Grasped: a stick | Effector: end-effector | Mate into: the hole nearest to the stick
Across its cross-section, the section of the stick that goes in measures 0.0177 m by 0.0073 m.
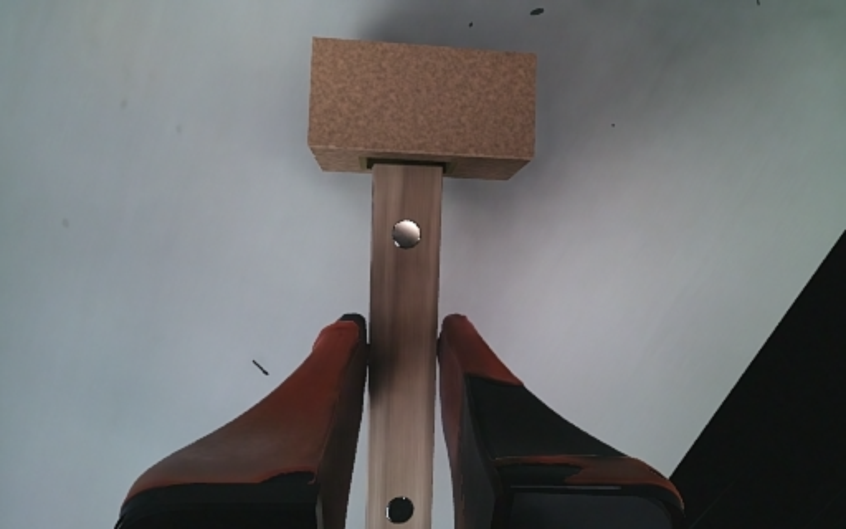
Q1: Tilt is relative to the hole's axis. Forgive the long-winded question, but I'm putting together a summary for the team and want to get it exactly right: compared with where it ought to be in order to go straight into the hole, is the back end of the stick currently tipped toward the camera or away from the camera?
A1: Away
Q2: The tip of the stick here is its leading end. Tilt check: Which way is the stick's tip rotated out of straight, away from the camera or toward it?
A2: The tip is rotated 7° toward the camera.
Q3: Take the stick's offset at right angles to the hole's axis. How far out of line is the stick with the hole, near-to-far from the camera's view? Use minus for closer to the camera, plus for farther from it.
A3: -3 mm
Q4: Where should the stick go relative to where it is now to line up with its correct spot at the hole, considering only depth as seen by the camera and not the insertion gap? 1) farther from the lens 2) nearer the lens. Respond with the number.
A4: 1
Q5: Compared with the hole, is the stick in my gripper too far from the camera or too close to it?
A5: It's too close to the camera.
